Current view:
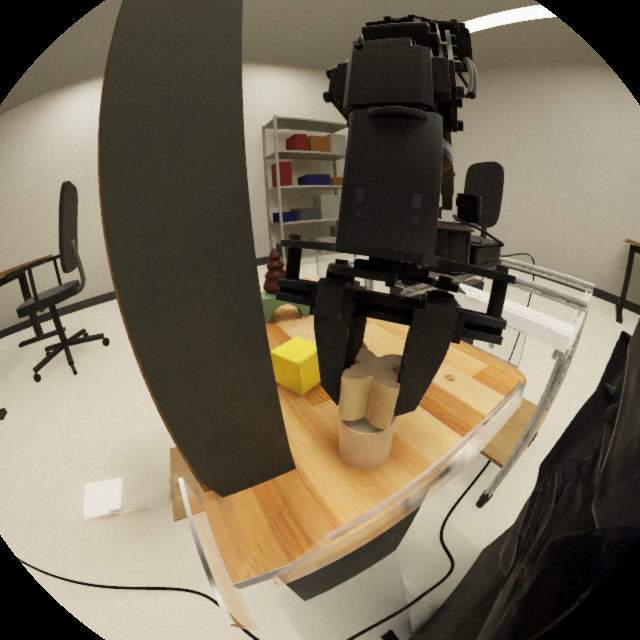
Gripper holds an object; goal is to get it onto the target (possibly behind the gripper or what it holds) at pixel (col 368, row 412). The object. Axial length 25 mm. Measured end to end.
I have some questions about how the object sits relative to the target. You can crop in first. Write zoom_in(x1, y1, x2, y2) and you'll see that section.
zoom_in(310, 340, 430, 460)
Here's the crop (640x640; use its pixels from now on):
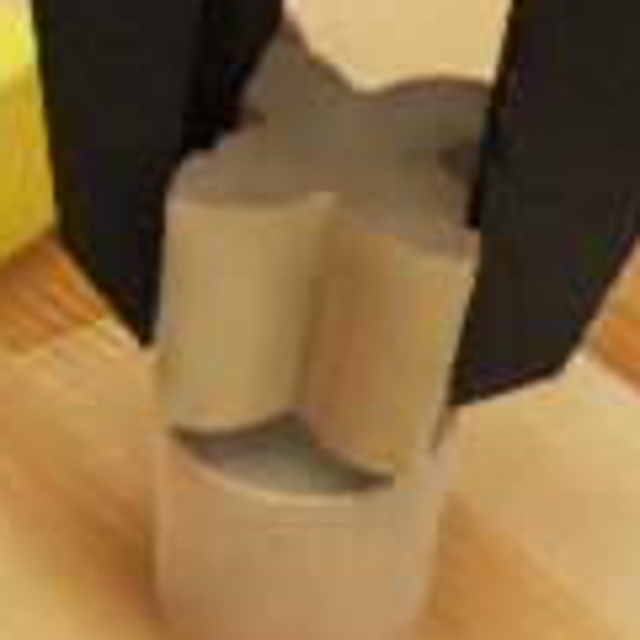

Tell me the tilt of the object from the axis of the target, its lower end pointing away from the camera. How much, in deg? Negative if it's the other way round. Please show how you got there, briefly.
If it were straight, the object would be seen about 47° from end-on
It's seen about 45° from end-on
Its upper end leans 47 - 45 = 2° nearer to the camera, so its lower end points further from the camera
So: 2

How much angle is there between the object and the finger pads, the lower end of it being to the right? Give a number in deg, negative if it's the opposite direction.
0

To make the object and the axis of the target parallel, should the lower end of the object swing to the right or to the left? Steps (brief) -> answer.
Lower end at (310, 357)
20 mm back along its center line: (340, 189)
If it were straight, that would be at (322, 181)
The difference has a component of 18.4 px to the right
At about 12.03 px/mm, that's 18.4 / 12.03 = 1.5 mm
Its upper end leans asin(1.5 / 20) = 4° that way, so its lower end points to the left
So: right

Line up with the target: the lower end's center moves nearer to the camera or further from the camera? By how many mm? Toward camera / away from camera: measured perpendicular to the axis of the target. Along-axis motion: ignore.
further, 1.9 mm

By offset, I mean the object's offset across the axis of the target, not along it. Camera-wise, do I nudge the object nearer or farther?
farther
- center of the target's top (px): (309, 388)
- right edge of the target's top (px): (461, 395)
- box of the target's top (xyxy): [157, 291, 459, 501]
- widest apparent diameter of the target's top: 302 px
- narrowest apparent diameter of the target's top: 209 px
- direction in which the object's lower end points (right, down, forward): [-0.02, 0.89, 0.46]
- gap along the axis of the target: 5.8 mm
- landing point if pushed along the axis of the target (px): (306, 402)
